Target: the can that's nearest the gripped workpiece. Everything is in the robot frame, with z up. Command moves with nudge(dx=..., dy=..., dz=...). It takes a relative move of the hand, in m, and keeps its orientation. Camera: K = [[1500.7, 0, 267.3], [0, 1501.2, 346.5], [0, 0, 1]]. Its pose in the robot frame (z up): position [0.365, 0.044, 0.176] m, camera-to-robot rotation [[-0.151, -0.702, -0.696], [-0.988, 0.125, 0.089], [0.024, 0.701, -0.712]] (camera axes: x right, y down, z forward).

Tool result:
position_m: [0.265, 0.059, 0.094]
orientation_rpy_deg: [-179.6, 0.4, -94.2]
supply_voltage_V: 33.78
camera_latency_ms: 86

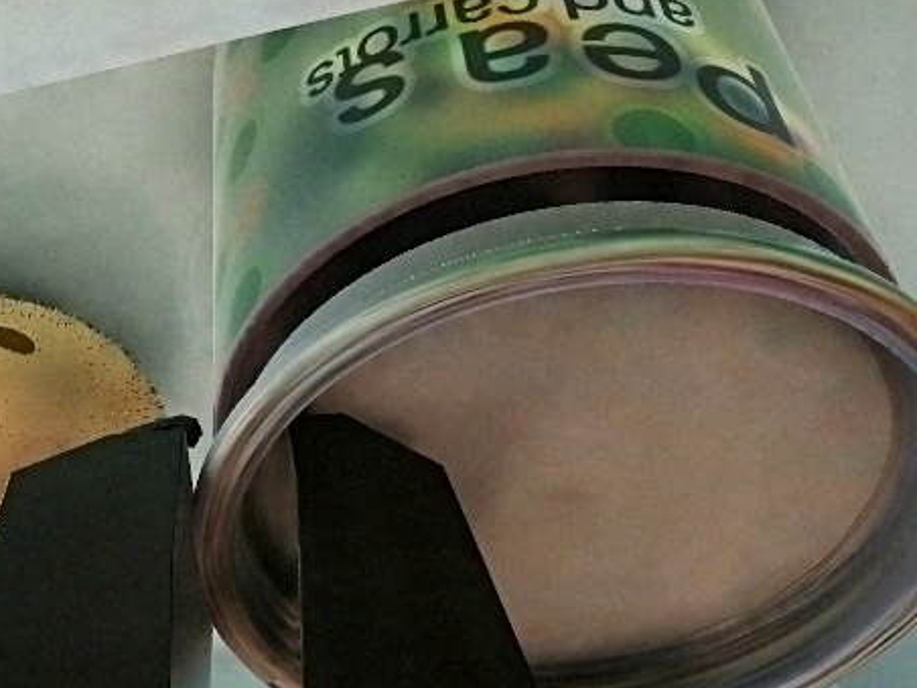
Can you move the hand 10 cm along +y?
nudge(dx=0.000, dy=0.100, dz=0.000)
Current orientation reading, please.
[-179.6, 0.4, -94.2]
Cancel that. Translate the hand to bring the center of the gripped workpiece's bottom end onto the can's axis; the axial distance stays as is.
nudge(dx=-0.004, dy=0.000, dz=0.000)
